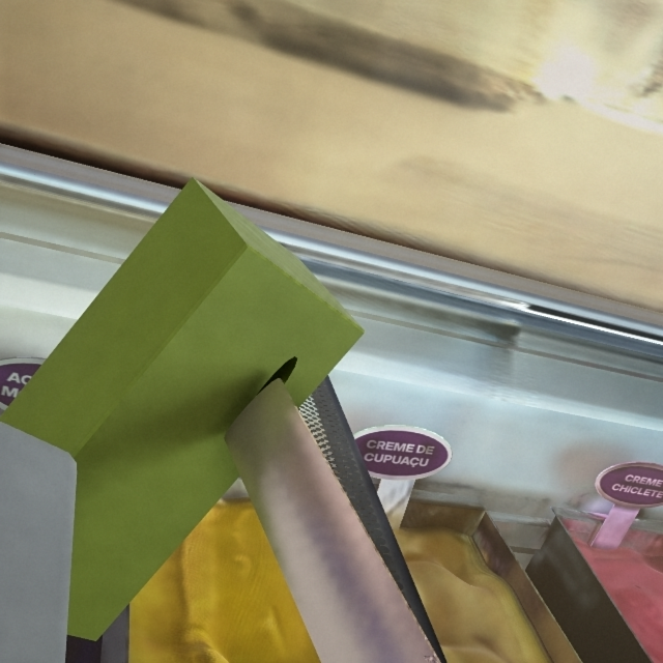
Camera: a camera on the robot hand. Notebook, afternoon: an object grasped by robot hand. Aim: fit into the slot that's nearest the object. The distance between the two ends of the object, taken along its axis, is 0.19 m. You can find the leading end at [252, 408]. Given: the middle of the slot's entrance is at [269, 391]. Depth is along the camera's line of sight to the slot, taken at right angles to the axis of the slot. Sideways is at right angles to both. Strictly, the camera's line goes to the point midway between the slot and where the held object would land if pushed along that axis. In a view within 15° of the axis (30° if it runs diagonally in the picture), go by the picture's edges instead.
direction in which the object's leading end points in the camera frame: [-0.40, -0.58, 0.71]
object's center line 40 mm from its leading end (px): [338, 582]
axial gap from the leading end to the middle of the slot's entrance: 2 mm

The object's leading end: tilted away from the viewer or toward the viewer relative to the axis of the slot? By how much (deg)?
toward, 7 deg

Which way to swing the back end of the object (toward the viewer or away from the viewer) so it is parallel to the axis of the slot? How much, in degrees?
toward, 7 deg
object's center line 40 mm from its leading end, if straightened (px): [338, 561]
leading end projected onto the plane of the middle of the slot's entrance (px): [248, 401]
